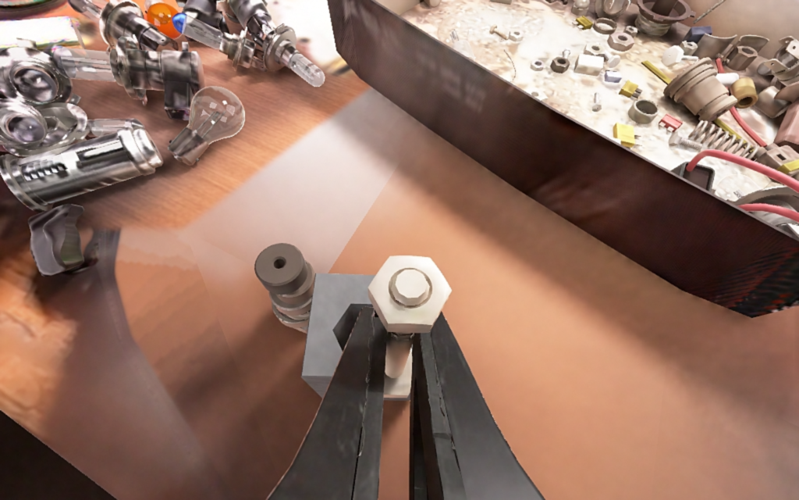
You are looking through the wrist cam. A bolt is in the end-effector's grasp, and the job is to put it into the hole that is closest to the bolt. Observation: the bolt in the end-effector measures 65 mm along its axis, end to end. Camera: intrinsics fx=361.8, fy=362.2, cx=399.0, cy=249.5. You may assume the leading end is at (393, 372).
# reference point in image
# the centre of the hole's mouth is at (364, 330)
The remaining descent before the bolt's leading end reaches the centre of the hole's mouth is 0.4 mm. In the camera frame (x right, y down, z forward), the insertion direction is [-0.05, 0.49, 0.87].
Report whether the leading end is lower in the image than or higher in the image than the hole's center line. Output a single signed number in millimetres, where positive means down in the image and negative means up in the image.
+13
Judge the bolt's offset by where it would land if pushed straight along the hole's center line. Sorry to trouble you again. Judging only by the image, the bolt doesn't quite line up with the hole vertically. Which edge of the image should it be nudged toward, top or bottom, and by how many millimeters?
Top, 13 mm
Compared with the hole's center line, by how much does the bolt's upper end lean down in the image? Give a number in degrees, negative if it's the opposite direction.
0
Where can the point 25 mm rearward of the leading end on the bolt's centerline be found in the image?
(397, 351)
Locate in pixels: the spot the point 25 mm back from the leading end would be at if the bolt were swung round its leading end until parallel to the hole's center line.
(396, 352)
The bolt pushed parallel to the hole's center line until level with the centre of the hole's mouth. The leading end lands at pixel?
(393, 372)
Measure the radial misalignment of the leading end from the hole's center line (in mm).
16
